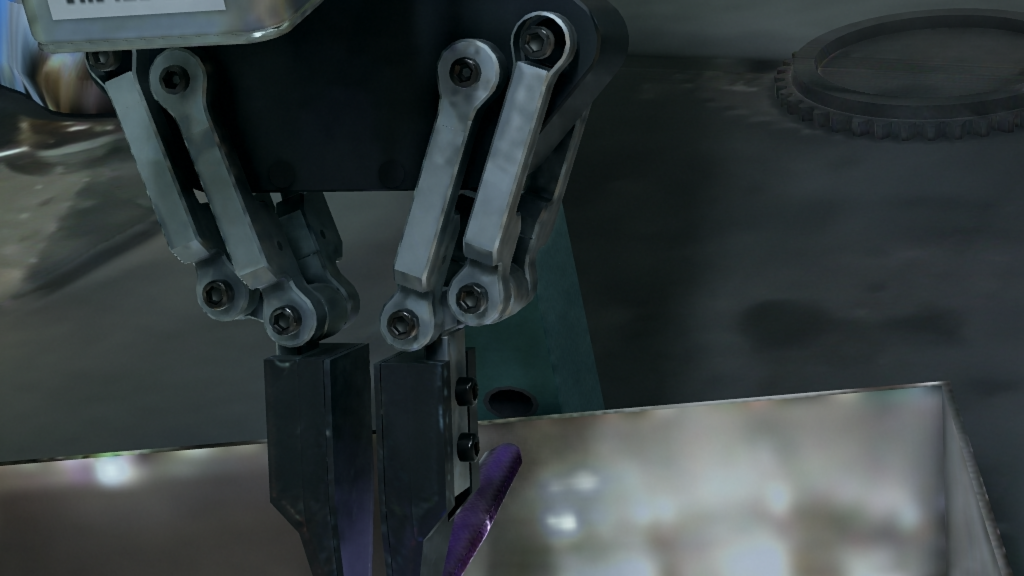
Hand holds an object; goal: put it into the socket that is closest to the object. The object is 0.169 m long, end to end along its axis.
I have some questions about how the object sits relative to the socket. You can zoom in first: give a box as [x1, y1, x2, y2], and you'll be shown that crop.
[440, 340, 650, 550]
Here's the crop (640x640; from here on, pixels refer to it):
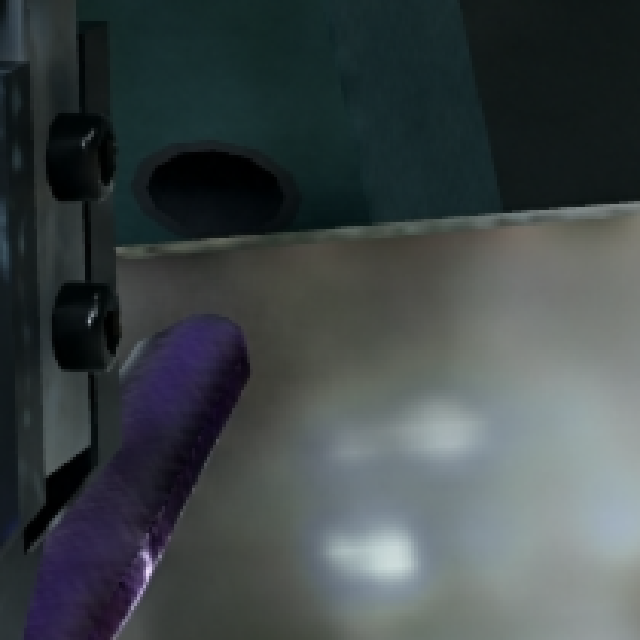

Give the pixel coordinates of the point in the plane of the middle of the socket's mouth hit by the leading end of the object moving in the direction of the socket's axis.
[262, 199]

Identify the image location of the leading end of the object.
[214, 326]

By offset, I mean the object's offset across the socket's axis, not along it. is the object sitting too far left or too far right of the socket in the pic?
too far right

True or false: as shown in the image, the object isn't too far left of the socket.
True

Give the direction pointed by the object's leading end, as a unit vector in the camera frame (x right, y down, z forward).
[0.27, -0.40, 0.87]

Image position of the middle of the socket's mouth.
[216, 192]

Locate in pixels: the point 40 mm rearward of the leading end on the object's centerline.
[48, 612]

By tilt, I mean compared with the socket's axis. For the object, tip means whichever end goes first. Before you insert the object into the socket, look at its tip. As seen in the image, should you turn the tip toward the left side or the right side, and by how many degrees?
The left side, 5 degrees

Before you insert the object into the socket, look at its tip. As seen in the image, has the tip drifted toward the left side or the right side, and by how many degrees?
The right side, 5 degrees

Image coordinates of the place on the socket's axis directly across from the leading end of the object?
[167, 319]

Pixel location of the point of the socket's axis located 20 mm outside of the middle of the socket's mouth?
[164, 326]
